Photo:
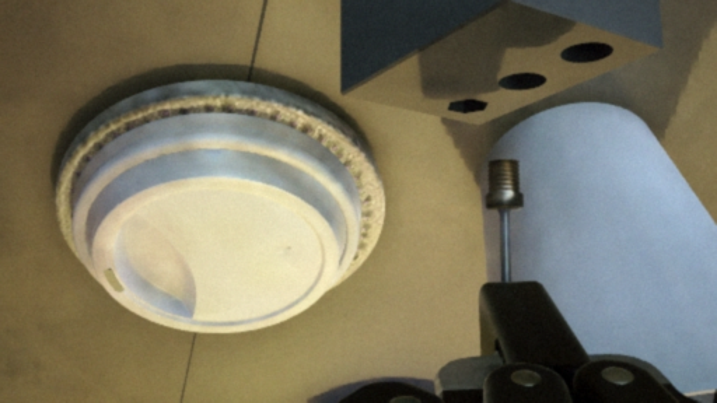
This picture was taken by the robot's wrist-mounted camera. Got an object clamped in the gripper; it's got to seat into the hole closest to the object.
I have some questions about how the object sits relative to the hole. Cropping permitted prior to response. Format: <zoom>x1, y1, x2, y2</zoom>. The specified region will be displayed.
<zoom>270, 43, 630, 403</zoom>
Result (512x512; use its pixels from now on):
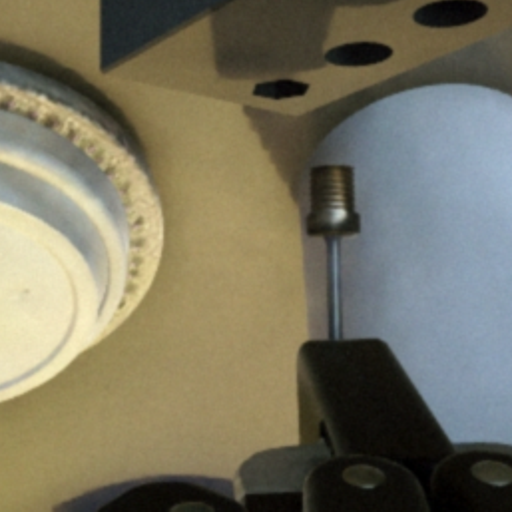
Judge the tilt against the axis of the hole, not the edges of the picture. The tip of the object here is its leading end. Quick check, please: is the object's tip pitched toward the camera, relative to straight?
Yes
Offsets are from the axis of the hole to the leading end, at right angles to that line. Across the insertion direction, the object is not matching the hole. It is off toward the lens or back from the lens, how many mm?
Back from the lens, 2.3 mm.
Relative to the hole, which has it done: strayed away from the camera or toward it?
away
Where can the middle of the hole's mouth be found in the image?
(358, 54)
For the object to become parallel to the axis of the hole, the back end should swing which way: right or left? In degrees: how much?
right, 1°
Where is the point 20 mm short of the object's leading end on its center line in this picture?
(335, 310)
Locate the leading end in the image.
(331, 169)
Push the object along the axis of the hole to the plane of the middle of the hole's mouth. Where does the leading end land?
(326, 62)
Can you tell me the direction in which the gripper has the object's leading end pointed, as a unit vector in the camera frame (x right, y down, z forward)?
[0.00, -0.99, 0.13]
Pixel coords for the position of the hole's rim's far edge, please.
(358, 66)
